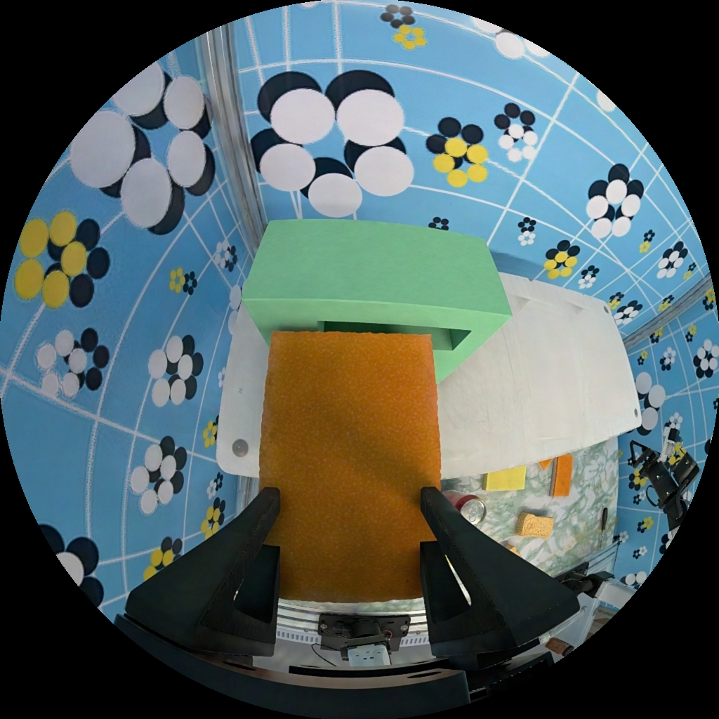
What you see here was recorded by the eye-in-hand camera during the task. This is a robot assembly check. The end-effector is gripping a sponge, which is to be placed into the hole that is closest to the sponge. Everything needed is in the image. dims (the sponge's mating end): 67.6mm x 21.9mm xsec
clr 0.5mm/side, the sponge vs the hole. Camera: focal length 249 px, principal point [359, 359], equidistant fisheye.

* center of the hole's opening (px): [394, 337]
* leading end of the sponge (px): [351, 341]
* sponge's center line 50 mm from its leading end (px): [349, 456]
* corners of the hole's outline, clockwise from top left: [316, 320], [472, 330], [453, 351], [320, 344]
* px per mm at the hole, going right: 2.2
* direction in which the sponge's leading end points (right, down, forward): [0.00, -0.95, 0.32]
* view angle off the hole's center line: 62°
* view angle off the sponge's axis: 67°
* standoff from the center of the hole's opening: 3 mm
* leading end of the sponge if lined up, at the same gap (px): [394, 342]
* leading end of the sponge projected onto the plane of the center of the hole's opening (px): [351, 335]
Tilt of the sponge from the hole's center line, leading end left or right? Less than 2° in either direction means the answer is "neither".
neither
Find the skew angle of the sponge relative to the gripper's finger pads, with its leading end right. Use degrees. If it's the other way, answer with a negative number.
0
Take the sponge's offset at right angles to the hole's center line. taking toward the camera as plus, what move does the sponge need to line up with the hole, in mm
-2 mm
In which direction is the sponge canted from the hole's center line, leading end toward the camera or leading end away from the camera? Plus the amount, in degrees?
toward, 4°
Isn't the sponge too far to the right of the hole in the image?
No
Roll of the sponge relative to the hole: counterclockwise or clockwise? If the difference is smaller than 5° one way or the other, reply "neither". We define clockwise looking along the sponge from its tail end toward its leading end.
neither
